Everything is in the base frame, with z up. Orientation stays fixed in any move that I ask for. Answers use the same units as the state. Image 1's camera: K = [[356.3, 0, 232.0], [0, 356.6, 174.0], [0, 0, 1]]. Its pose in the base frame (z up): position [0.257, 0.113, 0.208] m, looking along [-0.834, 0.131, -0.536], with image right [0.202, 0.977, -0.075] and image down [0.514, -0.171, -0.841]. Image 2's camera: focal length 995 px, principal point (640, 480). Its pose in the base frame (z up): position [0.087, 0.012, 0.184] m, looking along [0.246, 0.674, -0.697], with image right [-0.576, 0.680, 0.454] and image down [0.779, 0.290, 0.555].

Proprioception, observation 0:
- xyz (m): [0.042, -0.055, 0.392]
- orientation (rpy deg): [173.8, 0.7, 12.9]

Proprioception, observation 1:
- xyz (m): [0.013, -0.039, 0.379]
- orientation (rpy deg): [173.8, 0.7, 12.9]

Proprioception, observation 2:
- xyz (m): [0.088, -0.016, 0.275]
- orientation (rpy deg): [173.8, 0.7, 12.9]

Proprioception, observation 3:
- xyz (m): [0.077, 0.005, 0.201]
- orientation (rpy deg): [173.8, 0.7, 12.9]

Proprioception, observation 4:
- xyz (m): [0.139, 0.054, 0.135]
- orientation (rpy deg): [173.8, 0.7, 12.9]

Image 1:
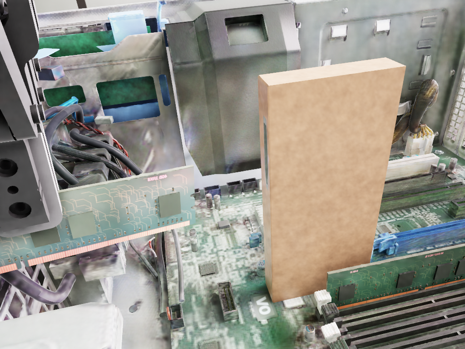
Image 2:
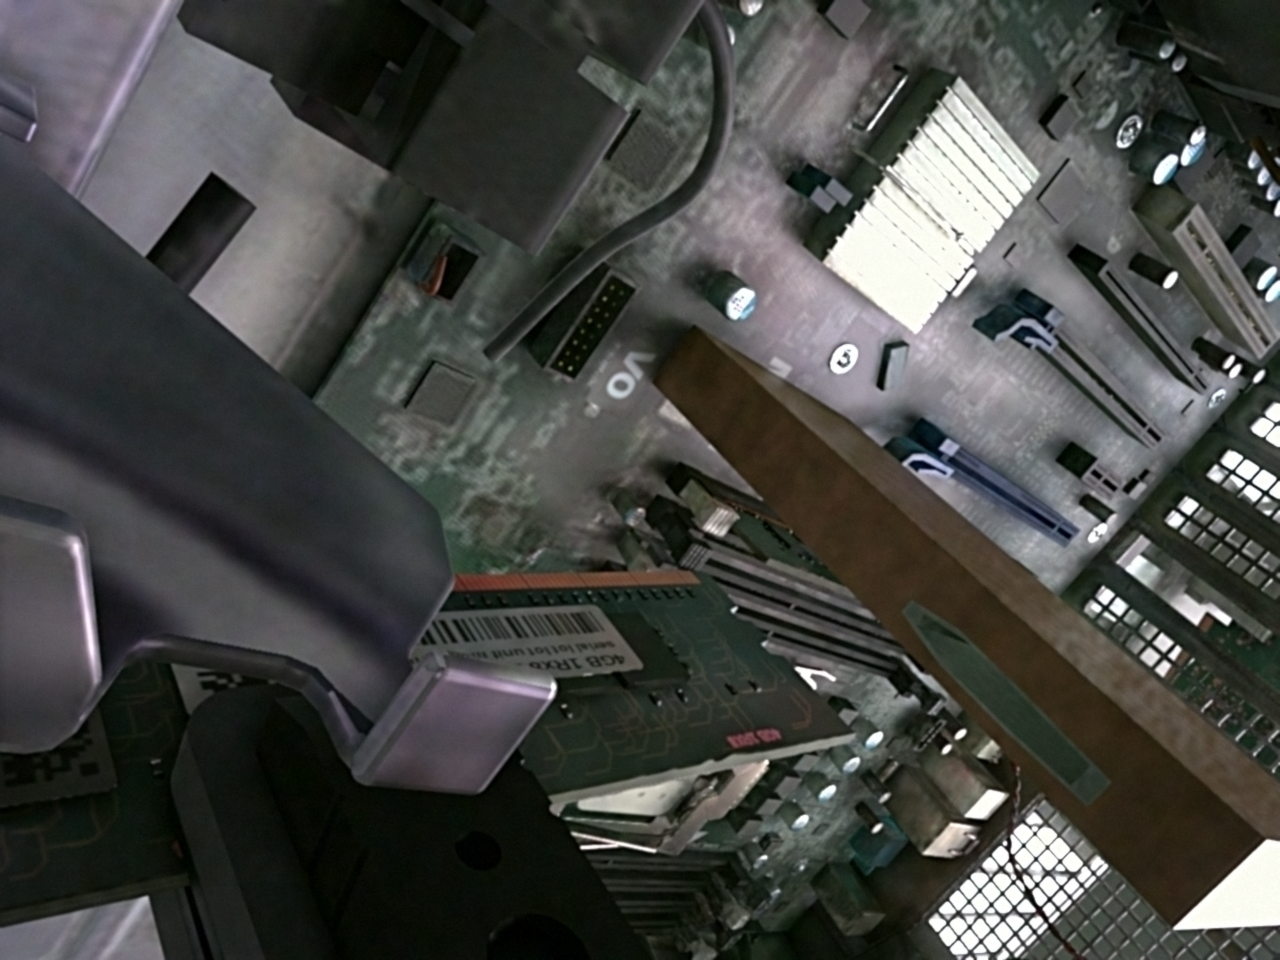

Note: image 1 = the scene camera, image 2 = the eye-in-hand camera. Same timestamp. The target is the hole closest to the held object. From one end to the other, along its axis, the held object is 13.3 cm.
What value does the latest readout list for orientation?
[173.8, 0.7, 12.9]
